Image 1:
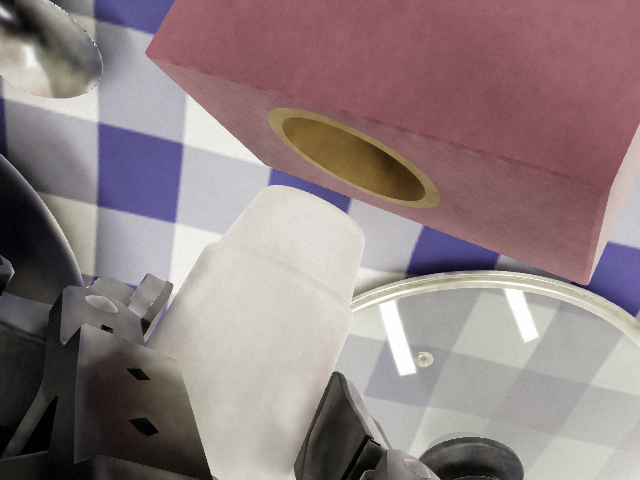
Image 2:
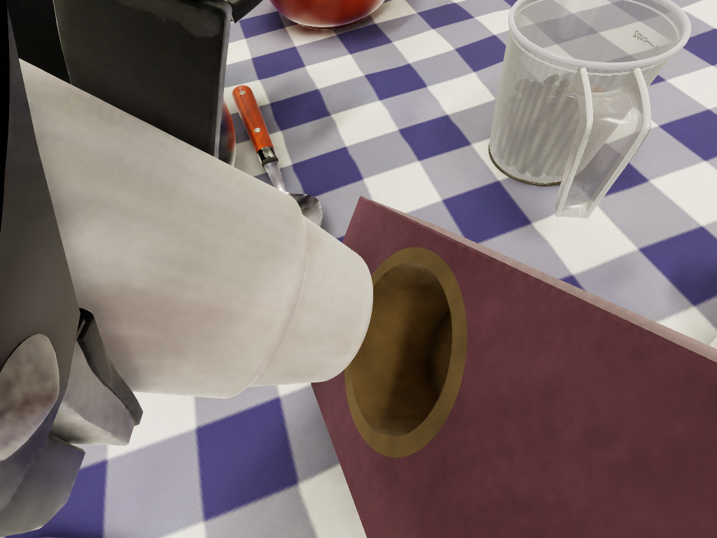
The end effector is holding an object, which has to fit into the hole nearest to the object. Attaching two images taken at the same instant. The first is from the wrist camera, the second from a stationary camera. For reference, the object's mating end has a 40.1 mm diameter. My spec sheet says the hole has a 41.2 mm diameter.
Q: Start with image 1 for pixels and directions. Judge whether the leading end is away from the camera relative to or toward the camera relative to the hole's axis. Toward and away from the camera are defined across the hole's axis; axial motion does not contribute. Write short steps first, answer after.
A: Image 1: leading end at [315, 211], hole at [352, 162]
Image 2: leading end at [338, 315], hole at [392, 343]
Let g be the gap along the axis, d the offset away from image 1's camera, and s the offset to the right in image 1
s ≈ -2.4 mm
In image 1 it looks 14.9 mm out along the axis: 0.96 g + 0.27 d = 14.9
In image 2 it looks -3.9 mm across the axis (down is positive): 0.56 d + 0.83 s = -3.9
Solving: g = 16.5 mm, d = -3.4 mm
Answer: Toward
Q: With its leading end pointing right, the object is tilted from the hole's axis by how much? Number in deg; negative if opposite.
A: -1
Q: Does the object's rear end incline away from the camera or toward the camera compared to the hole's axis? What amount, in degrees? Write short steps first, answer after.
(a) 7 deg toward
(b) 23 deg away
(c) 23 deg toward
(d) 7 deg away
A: If it were straight, the object would be seen about 81° from end-on
It's seen about 74° from end-on
Its rear end leans 81 - 74 = 7° toward the camera, so its leading end points away from the camera
Answer: a
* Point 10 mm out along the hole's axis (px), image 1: [334, 195]
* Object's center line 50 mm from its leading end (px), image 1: [221, 399]
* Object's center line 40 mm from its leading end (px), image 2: [136, 257]
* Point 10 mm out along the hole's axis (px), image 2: [356, 337]
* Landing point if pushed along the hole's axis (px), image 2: [397, 328]
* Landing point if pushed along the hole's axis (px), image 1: [345, 154]
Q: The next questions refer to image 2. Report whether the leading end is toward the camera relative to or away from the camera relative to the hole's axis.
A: Toward
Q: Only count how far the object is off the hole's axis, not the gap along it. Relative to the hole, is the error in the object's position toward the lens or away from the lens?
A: Toward the lens
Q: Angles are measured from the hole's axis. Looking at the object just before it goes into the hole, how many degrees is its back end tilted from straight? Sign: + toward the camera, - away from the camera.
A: +6°
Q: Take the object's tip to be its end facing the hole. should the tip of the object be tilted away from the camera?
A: no
